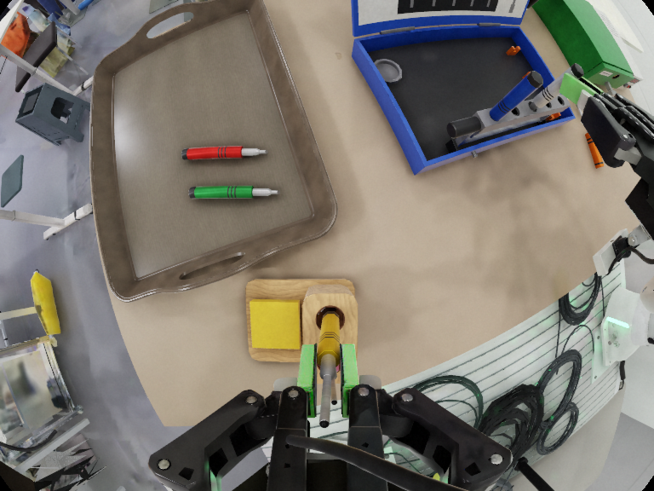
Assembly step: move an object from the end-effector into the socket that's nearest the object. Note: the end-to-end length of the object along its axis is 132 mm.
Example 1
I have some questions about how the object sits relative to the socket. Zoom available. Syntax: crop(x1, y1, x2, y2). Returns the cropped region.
crop(280, 260, 380, 360)
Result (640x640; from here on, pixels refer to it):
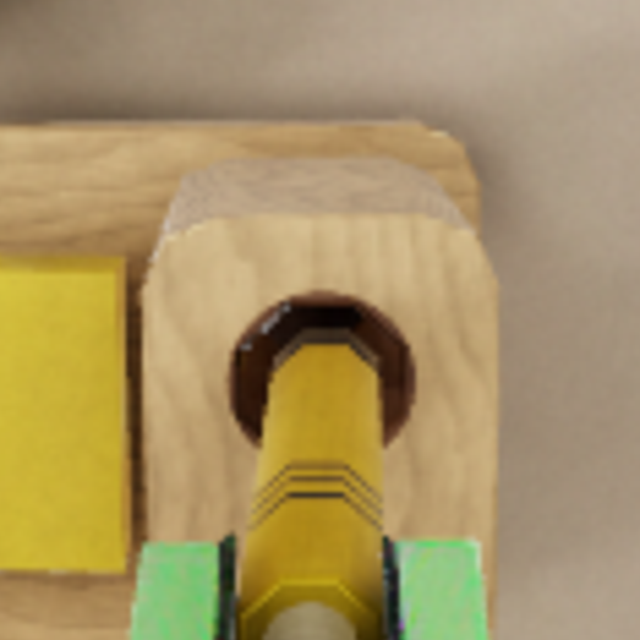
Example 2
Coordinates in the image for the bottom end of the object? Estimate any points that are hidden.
(326, 375)
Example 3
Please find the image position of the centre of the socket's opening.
(321, 383)
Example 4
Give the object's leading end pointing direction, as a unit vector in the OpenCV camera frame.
[0.03, -0.06, 1.00]
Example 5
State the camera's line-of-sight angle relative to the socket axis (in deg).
14°
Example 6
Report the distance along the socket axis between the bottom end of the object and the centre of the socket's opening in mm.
Hard to tell from nearly end-on: about 0 to 24 mm. A look from the side would settle it.
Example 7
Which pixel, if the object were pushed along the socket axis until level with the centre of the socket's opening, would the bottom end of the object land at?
(325, 368)
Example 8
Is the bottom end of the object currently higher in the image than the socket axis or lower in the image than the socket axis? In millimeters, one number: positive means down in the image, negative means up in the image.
-1.9
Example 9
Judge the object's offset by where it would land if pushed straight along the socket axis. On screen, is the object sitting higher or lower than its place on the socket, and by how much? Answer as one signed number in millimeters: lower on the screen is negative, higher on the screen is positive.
+1.9 mm
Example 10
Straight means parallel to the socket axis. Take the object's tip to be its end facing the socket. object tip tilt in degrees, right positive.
3
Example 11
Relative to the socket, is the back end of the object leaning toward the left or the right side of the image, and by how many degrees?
Toward the left side, 3 degrees
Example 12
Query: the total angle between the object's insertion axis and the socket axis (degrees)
5°
